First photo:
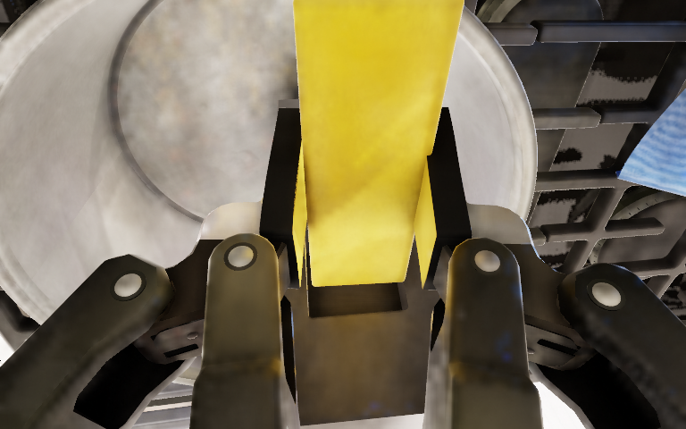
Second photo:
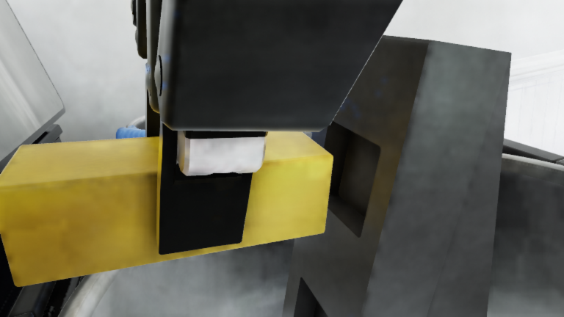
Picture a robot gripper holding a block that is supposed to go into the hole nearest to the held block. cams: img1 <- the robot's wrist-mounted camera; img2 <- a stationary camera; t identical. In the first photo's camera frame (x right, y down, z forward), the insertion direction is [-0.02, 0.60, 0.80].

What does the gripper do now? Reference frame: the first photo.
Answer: Tilt the block's back end 5 degrees toward the camera, pivoting on its leading end. Then slide it straight in.
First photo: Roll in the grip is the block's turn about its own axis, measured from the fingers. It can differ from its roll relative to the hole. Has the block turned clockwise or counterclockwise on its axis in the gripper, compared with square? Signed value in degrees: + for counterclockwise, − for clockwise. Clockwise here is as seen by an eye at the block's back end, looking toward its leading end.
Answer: 6
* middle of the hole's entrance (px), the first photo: [353, 271]
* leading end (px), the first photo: [355, 250]
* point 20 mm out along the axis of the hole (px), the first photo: [356, 238]
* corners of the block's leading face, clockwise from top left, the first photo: [310, 220], [392, 216], [405, 283], [312, 288]
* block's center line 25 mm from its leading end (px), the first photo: [358, 194]
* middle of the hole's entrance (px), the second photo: [343, 175]
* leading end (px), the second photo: [310, 177]
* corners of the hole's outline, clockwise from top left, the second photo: [328, 118], [381, 147], [360, 239], [315, 195]
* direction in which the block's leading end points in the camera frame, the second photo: [0.93, -0.09, 0.35]
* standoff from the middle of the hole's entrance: 12.6 mm
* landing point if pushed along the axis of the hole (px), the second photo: [343, 176]
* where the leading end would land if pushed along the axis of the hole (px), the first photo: [353, 269]
